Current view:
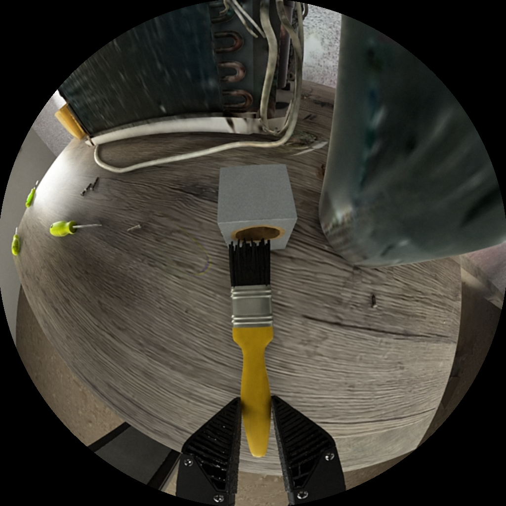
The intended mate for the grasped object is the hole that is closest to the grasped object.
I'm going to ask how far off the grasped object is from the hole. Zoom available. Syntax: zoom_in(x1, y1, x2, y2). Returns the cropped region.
zoom_in(140, 190, 340, 390)
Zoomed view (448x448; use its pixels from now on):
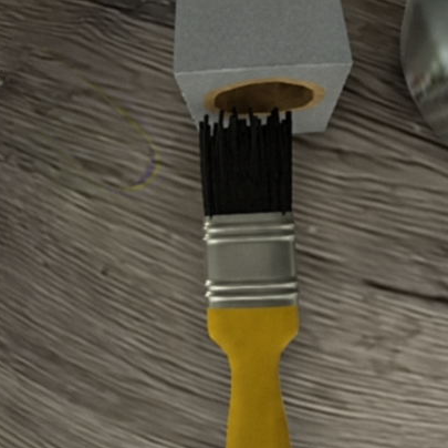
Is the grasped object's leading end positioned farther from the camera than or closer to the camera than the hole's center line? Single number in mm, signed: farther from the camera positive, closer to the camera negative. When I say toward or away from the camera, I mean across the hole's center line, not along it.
2.3
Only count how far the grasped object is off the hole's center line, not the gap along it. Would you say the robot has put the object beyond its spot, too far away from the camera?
Yes
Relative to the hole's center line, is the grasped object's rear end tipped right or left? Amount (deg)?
Left, 1°
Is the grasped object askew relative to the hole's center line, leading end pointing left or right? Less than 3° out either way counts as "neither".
neither
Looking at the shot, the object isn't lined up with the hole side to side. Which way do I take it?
Right
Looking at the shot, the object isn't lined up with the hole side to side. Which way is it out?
Left
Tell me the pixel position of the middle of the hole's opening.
[263, 98]
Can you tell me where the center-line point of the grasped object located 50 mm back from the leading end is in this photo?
[250, 281]
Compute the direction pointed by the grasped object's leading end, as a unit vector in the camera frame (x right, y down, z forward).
[-0.04, -0.95, 0.31]
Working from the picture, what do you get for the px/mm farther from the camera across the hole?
1.4
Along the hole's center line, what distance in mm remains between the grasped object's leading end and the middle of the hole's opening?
4.0 mm
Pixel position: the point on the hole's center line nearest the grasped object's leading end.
[264, 110]
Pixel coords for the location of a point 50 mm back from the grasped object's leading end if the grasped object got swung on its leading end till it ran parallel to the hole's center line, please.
[253, 281]
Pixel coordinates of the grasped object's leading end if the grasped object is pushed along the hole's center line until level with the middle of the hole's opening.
[243, 103]
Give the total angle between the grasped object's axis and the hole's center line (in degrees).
1°
